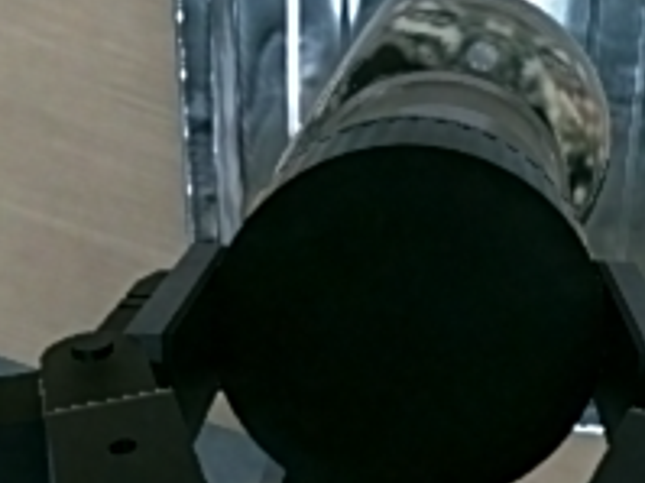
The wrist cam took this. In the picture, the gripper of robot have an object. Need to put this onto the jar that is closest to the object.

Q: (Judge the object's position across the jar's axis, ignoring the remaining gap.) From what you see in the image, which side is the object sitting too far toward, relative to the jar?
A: The left
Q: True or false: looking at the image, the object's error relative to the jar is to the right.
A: False
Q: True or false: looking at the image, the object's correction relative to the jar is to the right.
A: True
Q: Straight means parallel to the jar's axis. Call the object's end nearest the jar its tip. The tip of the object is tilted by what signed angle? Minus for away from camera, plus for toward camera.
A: -5°
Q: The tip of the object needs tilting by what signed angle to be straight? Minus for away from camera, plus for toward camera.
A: +5°
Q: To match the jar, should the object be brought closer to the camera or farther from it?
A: Farther
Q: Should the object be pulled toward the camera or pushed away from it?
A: pushed
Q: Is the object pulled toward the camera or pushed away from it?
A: pulled
